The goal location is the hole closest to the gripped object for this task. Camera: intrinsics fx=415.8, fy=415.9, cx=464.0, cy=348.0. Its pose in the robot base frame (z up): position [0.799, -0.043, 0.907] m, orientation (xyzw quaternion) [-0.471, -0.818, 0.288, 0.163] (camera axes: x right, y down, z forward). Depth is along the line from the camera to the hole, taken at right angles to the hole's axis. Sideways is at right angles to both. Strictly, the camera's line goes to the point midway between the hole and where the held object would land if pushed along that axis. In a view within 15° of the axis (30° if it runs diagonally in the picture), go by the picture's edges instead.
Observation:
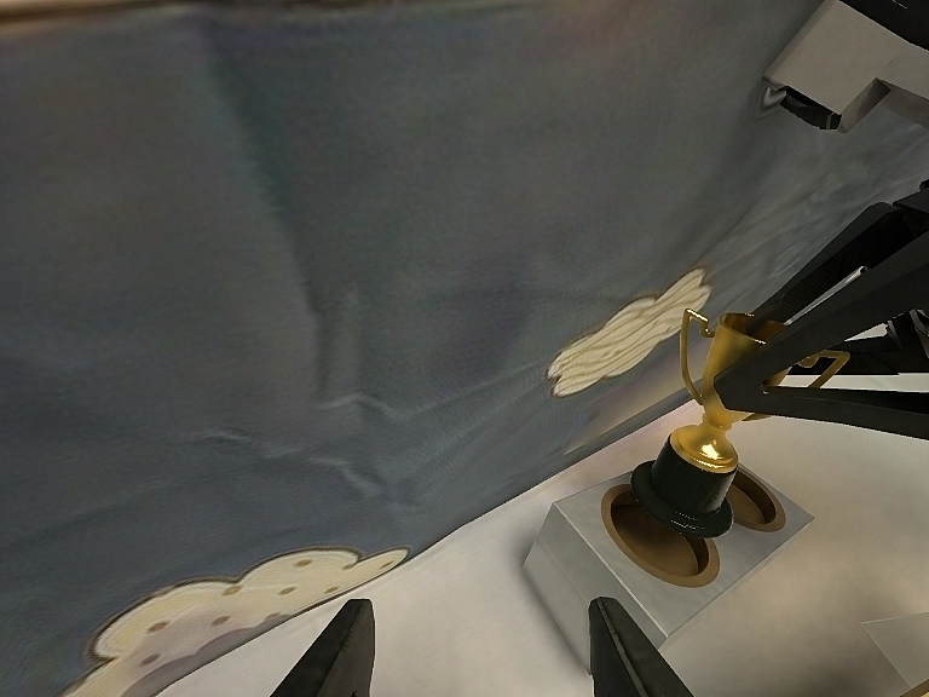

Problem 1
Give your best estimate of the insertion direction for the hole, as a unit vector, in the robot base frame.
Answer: [0.43, 0.00, -0.90]

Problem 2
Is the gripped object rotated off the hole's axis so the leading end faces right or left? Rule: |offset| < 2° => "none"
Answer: Right

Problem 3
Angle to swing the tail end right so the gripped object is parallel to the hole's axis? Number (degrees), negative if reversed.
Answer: 5

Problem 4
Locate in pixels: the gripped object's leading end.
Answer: (679, 496)

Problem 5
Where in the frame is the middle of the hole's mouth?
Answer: (658, 529)

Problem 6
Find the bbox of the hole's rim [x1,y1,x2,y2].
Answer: [610, 491, 708, 576]

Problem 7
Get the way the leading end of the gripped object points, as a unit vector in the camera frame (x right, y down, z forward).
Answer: [-0.10, 0.87, 0.48]

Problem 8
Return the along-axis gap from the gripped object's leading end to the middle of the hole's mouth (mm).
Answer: 26.5

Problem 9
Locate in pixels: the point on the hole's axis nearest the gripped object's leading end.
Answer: (680, 496)
